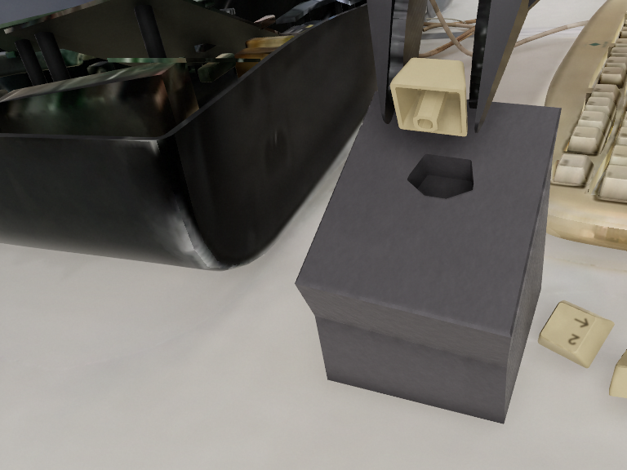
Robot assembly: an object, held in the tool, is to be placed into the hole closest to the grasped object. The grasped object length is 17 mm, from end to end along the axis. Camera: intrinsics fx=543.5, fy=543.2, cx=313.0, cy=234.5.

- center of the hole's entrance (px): (441, 176)
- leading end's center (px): (434, 125)
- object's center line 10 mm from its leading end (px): (431, 98)
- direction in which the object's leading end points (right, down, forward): [0.26, 0.46, 0.85]
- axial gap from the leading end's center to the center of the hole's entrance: 21 mm
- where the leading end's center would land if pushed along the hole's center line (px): (439, 174)
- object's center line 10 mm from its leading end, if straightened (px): (432, 96)

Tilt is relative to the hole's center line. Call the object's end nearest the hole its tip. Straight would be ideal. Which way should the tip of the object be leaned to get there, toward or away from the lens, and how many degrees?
Toward the lens, 3°

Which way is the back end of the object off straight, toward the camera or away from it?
Toward the camera, by 3°.

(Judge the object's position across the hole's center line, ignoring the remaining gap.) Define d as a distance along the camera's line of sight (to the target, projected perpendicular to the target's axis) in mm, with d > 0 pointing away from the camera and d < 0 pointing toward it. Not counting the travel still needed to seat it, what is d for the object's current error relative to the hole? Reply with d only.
1

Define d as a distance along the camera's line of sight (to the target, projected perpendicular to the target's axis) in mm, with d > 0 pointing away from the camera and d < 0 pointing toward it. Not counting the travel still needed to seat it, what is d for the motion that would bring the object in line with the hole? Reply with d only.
-1
